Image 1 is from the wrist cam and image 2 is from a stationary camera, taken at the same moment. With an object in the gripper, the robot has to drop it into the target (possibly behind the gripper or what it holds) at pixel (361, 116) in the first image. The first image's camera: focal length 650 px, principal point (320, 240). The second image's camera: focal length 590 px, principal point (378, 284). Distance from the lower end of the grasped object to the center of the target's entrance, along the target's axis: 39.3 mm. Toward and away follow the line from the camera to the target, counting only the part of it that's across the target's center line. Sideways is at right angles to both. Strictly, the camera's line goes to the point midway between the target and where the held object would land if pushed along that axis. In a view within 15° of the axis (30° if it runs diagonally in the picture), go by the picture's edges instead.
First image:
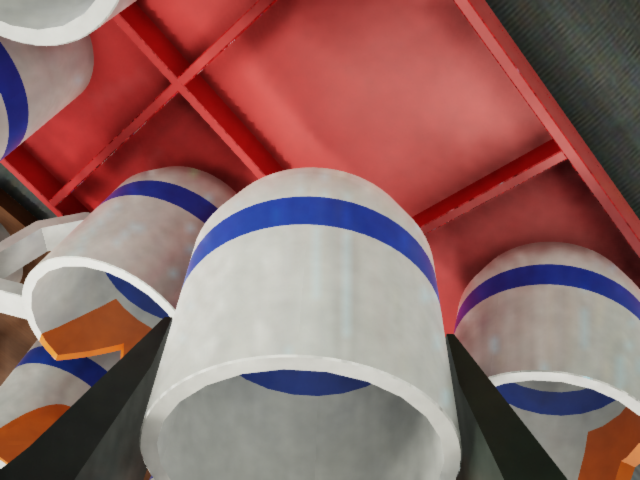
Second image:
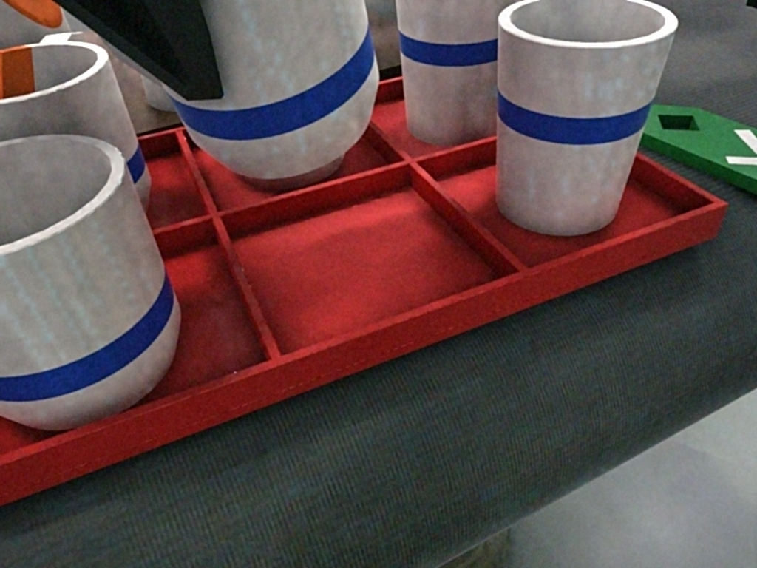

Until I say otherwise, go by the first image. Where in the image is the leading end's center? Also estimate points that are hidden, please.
(314, 250)

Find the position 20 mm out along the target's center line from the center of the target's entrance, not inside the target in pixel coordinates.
(343, 149)

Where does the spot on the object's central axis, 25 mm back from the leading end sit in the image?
(309, 325)

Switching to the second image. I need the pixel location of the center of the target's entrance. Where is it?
(357, 241)

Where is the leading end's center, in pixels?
(291, 121)

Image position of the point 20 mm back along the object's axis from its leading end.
(269, 61)

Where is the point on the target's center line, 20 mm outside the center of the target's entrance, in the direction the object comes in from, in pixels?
(352, 188)

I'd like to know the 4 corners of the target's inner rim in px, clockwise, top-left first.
(218, 215), (409, 163), (521, 271), (280, 356)

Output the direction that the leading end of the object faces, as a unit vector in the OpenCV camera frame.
[0.18, 0.59, 0.79]

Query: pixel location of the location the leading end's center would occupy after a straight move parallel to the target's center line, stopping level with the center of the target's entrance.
(309, 230)

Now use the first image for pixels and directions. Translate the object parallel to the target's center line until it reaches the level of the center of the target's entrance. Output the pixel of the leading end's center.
(353, 172)

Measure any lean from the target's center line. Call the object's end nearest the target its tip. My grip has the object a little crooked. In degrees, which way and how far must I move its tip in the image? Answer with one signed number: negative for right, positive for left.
-14°

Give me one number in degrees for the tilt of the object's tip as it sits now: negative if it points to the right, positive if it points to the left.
+14°

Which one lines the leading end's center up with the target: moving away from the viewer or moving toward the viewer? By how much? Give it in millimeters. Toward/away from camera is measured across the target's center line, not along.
17.4 mm toward

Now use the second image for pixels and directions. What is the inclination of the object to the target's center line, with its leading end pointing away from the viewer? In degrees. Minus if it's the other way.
12

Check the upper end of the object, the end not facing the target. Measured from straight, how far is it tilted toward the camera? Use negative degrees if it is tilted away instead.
12°
